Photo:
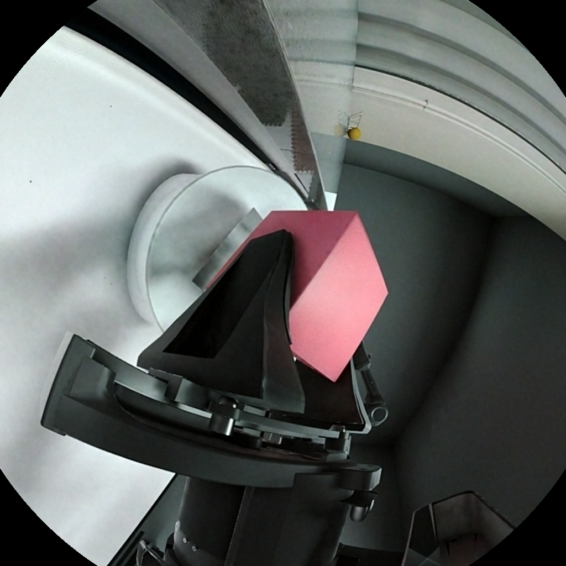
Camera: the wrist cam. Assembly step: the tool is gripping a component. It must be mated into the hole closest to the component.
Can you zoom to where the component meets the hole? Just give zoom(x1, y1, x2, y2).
zoom(130, 130, 370, 370)
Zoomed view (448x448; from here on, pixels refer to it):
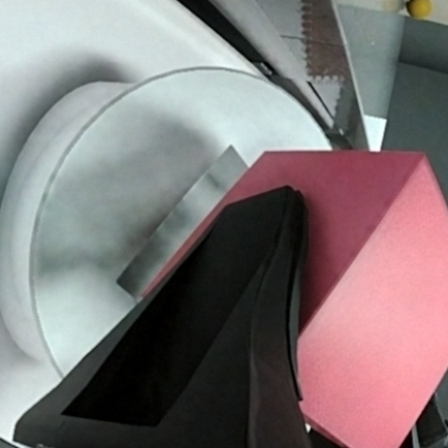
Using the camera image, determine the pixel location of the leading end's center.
(259, 277)
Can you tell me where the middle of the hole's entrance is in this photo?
(227, 264)
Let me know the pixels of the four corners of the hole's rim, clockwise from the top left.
(231, 143), (310, 252), (226, 373), (114, 281)
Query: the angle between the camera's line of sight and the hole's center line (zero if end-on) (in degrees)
37.4 degrees
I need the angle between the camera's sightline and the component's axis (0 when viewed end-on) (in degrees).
38.0 degrees
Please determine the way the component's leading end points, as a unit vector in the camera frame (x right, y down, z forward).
[-0.63, -0.22, 0.75]
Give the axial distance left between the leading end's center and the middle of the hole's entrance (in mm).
18.8 mm
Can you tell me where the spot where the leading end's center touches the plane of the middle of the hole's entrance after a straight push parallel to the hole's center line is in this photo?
(226, 267)
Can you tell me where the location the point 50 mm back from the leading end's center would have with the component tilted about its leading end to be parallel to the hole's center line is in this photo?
(384, 317)
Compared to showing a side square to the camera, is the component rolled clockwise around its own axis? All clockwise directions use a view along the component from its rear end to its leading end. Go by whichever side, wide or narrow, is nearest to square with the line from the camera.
Yes
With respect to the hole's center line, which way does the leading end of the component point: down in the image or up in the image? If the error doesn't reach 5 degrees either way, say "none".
none
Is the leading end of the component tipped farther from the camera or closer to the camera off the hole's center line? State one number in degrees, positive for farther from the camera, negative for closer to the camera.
+3.9
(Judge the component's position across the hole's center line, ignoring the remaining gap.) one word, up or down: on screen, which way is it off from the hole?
down
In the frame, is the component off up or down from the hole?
down
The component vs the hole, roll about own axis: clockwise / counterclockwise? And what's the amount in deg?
Clockwise, 0.2 degrees
